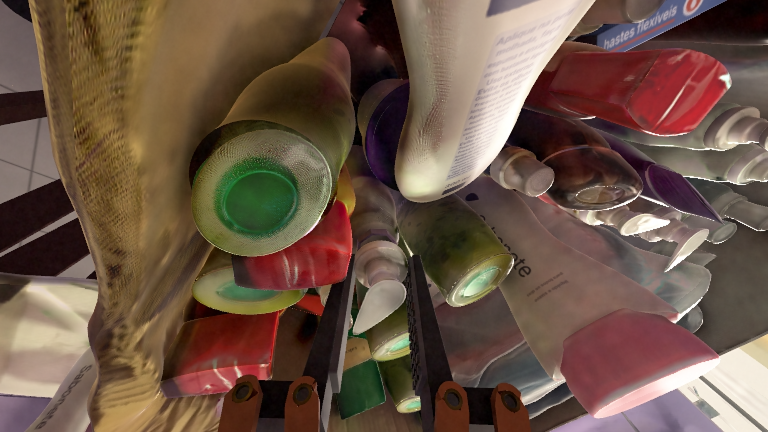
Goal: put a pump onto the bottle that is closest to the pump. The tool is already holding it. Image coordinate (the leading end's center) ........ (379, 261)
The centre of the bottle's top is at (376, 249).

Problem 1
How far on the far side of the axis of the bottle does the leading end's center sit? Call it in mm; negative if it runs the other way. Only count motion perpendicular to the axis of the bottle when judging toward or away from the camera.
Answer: -0.6
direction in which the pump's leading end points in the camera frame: [-0.07, -0.45, 0.89]
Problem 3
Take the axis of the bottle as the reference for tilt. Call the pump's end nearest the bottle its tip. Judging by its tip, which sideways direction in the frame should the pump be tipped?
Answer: Left
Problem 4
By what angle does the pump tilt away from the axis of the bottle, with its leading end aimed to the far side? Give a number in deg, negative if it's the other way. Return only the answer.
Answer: 7
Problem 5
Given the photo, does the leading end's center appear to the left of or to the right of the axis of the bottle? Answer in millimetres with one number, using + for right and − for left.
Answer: 0.0
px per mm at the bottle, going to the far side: 1.2
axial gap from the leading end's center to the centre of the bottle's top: 12.3 mm
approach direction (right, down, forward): [-0.19, -0.53, 0.83]
